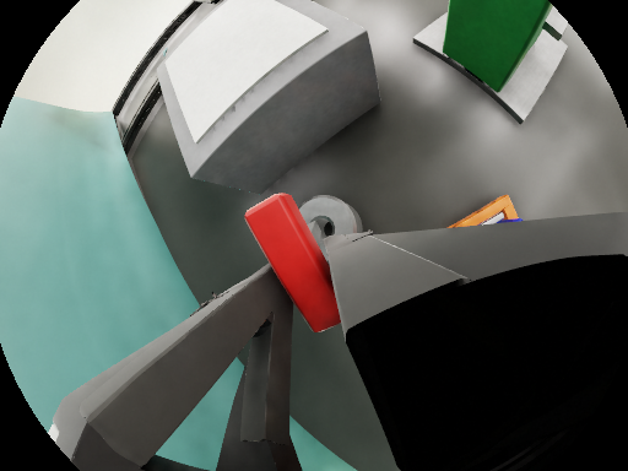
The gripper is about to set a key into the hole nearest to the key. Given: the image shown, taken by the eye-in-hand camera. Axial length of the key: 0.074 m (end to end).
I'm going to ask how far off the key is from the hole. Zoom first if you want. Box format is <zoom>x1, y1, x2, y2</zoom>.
<zoom>250, 160, 380, 290</zoom>
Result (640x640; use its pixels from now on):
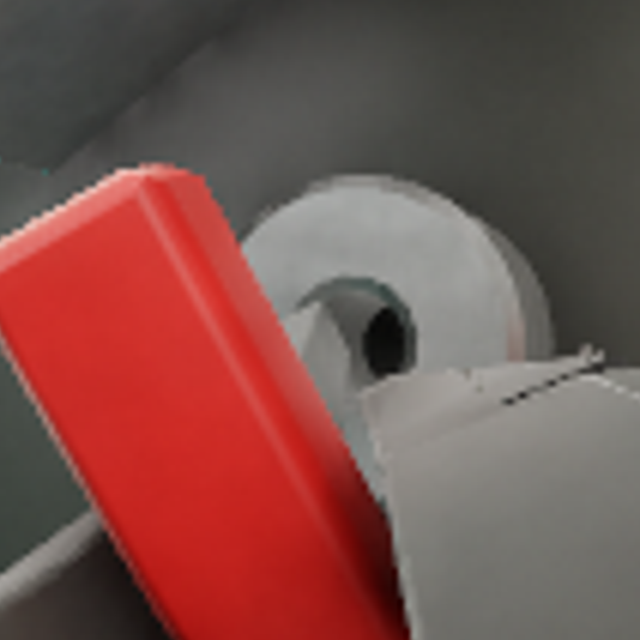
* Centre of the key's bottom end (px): (308, 342)
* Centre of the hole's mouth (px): (350, 344)
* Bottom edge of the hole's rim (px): (348, 409)
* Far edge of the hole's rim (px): (289, 342)
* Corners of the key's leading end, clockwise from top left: (264, 329), (321, 299), (352, 356), (295, 385)
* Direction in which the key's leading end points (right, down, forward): [0.05, -0.20, 0.98]
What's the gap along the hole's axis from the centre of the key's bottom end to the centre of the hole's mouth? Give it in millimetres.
Unclear at this size: about 0 to 13 mm. A closer look would settle it.
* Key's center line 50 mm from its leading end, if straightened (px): (103, 337)
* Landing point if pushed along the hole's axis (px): (324, 343)
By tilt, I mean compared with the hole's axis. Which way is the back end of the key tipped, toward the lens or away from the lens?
Toward the lens
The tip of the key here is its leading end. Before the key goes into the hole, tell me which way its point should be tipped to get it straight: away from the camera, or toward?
Toward
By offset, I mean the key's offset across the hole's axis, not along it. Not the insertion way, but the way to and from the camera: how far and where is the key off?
4 mm too far from the camera
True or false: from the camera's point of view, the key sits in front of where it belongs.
False
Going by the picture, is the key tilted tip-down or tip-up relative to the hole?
tip-up
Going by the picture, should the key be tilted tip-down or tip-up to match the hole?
tip-down
